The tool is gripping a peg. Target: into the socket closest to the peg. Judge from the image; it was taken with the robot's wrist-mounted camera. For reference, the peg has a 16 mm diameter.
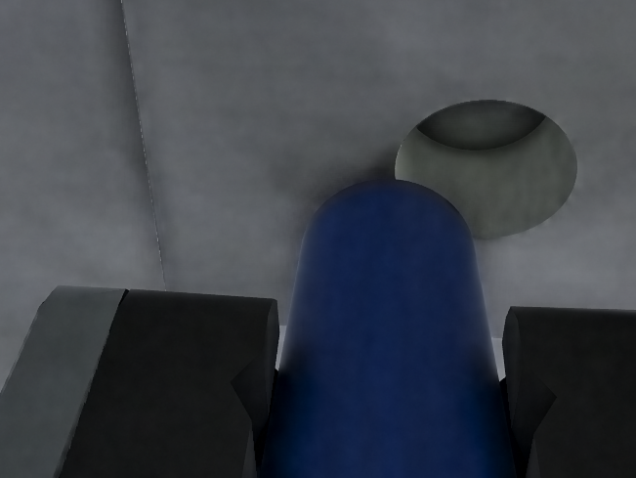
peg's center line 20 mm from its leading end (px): (387, 410)

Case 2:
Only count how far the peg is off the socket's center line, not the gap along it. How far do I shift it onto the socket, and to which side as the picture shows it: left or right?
9 mm to the right

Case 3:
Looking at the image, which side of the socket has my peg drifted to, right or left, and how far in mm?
Left, 9 mm
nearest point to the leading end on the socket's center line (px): (489, 216)
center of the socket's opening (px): (485, 173)

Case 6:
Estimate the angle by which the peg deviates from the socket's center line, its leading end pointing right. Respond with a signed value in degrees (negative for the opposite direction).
-2.4

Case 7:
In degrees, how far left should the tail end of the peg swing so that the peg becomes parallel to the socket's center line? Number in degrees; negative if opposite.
2.4

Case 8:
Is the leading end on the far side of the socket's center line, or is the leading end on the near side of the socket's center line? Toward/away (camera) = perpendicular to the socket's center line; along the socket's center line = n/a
far side
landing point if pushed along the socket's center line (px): (389, 211)
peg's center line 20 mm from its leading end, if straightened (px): (379, 464)
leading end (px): (387, 255)
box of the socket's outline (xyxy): [395, 101, 575, 238]

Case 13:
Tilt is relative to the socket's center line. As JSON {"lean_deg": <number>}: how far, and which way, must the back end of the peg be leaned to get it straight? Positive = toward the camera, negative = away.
{"lean_deg": -15.1}
